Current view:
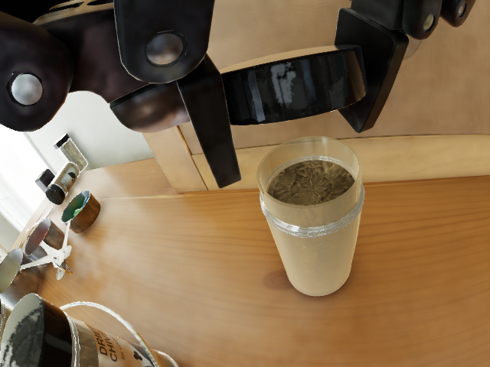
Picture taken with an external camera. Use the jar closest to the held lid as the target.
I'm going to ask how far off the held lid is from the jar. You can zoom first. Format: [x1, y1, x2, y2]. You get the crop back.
[130, 20, 410, 300]
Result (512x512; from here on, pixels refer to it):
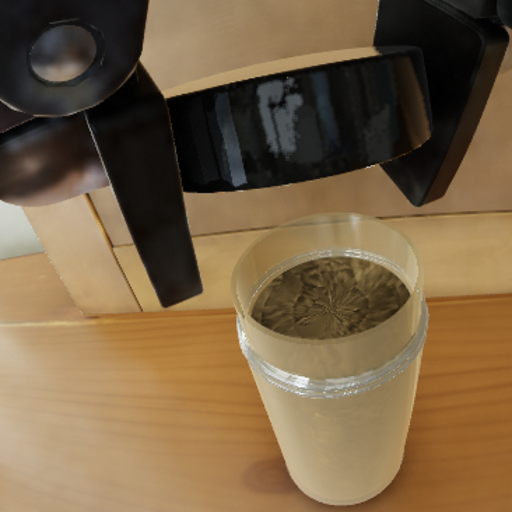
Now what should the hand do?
Tilt the held lid's top 10 degrees to the near side, pivoting on its bottom. Move the held lid 2.1 mm right and 2.1 mm to the far side. Then slide it straight on.
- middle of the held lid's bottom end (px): [290, 139]
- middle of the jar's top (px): [325, 267]
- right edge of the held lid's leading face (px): [424, 120]
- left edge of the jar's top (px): [229, 282]
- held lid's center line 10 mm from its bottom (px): [276, 79]
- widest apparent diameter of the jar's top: 195 px
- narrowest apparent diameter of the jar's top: 131 px
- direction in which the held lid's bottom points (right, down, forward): [0.27, 0.81, 0.52]
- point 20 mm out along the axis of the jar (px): [311, 181]
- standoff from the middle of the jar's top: 29.3 mm
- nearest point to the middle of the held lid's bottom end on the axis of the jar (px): [301, 132]
